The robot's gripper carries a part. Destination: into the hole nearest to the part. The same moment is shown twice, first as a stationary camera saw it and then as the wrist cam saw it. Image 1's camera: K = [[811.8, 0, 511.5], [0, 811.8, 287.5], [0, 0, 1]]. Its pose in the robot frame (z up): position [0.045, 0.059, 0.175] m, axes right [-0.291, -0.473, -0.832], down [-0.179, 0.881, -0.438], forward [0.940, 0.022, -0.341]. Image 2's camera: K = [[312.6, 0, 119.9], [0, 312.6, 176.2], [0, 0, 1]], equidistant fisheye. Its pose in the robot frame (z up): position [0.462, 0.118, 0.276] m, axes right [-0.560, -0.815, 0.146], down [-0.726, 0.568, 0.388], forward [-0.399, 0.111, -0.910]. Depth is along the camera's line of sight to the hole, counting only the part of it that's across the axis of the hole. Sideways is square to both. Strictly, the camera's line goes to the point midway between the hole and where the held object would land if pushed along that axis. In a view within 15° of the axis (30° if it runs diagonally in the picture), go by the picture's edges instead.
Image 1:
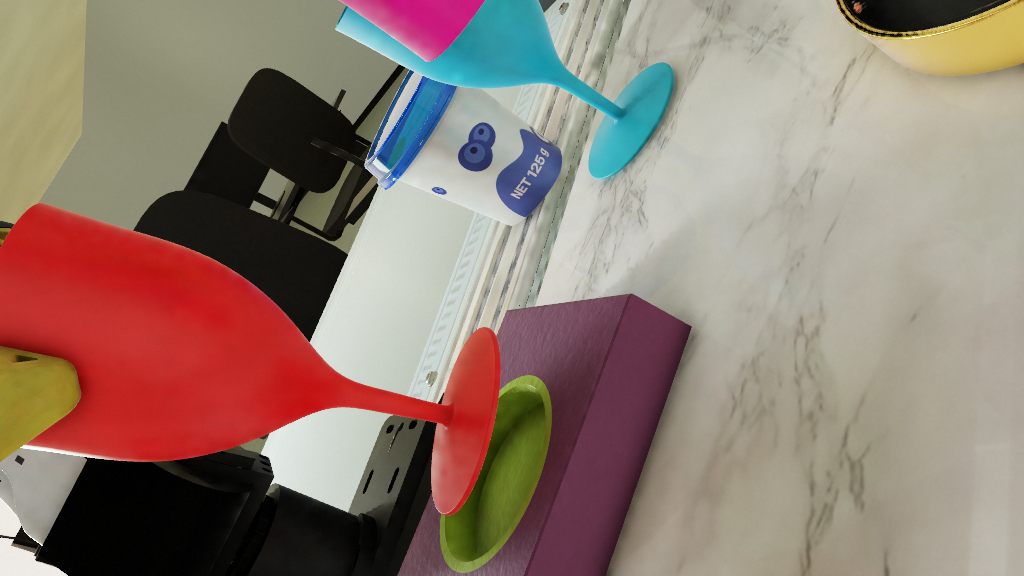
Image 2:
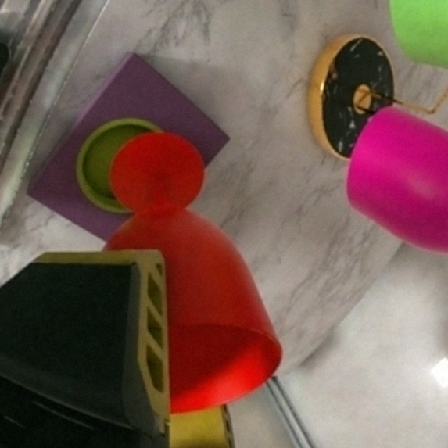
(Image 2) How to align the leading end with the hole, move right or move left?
Left

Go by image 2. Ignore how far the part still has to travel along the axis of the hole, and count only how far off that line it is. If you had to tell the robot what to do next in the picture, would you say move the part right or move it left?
I'd say move it left.
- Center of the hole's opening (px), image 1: [492, 469]
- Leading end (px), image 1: [466, 419]
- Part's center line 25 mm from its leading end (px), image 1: [406, 406]
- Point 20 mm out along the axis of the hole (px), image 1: [452, 452]
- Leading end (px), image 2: [157, 177]
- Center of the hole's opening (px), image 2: [127, 168]
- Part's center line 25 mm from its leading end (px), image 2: [159, 193]
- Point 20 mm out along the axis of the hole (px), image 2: [131, 177]
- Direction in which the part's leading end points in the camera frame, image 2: [0.05, -0.47, 0.88]
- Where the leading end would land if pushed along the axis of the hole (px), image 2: [150, 165]
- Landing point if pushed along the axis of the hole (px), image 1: [518, 443]

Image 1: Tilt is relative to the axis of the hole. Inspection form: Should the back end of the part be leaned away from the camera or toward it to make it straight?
The back end should be leaned 5° toward the camera.

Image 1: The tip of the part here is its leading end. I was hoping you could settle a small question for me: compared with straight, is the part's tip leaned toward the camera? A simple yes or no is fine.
Yes
